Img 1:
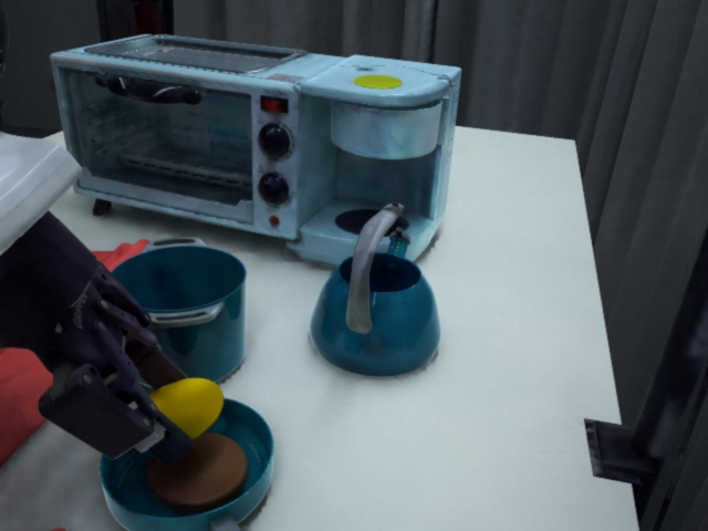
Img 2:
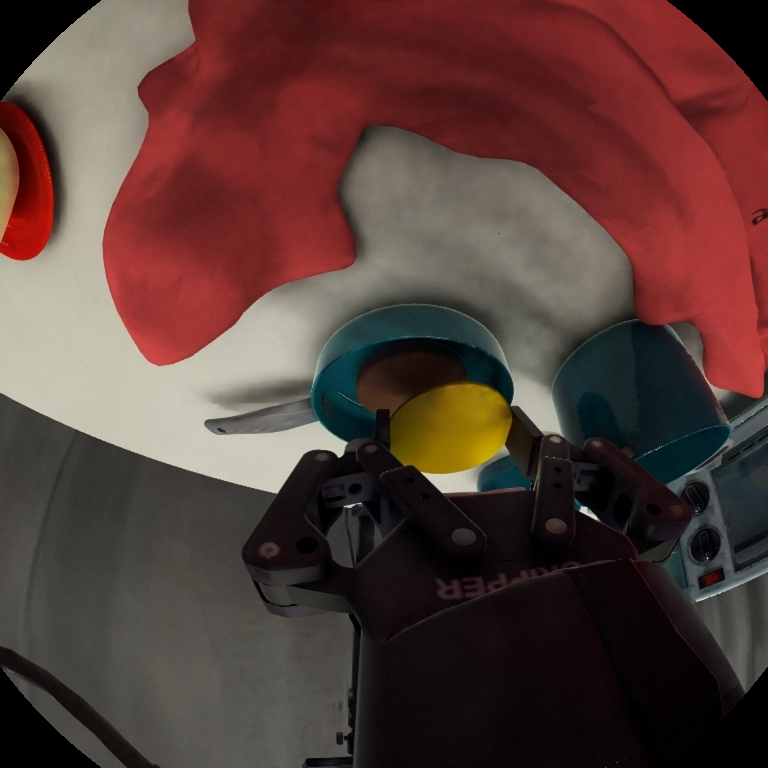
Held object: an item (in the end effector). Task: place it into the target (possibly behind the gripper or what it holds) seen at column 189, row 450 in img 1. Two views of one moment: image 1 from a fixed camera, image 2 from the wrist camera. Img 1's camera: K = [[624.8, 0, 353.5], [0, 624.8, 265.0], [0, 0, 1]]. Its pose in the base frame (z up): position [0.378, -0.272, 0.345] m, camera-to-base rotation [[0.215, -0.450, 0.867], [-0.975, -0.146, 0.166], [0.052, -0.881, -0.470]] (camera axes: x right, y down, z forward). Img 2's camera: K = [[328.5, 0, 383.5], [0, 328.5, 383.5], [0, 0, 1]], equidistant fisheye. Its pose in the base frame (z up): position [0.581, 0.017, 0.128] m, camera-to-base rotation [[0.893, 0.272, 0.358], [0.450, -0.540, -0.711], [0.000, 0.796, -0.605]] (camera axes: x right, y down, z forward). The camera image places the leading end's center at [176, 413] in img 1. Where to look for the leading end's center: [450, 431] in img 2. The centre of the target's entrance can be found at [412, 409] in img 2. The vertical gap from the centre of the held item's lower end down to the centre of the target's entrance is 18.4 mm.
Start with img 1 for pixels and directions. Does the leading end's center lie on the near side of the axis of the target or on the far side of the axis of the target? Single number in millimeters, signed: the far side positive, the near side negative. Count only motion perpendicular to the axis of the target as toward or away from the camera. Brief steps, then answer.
Img 1: leading end at [176, 413], target at [189, 450]
Img 2: leading end at [450, 431], target at [412, 409]
Let g be the gap along the axis, d the offset away from img 1's camera, and s the offset to the right in img 1
s ≈ -6.0 mm
In img 1 it looks 25.8 mm out along the axis: 0.72 g + 0.69 d + 0.01 s = 25.8
In img 2 it looks 18.4 mm across the axis (right is positive): 1.0 d - 0.05 s = 18.4
Solving: g = 18.6 mm, d = 18.1 mm
Answer: 18.1
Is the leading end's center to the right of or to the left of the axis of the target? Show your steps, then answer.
Leading end at [176, 413], target at [189, 450]
Gap along the axis ≈ 18.4 mm
Pushed straight in, it lands at [178, 434]
Its miss has a component of 9.1 px left
Scale that way ≈ 1.52 px/mm
Offset = 9.1 / 1.52 = 6.0 mm
Answer: Left
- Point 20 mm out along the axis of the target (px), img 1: [187, 428]
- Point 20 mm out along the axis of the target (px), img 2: [414, 441]
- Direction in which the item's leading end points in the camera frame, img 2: [0.00, -0.61, 0.79]
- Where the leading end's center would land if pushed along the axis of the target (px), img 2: [446, 402]
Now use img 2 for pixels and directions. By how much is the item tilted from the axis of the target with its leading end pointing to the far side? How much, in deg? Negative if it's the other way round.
15
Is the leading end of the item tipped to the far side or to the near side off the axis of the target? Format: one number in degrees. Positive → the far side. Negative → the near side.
15
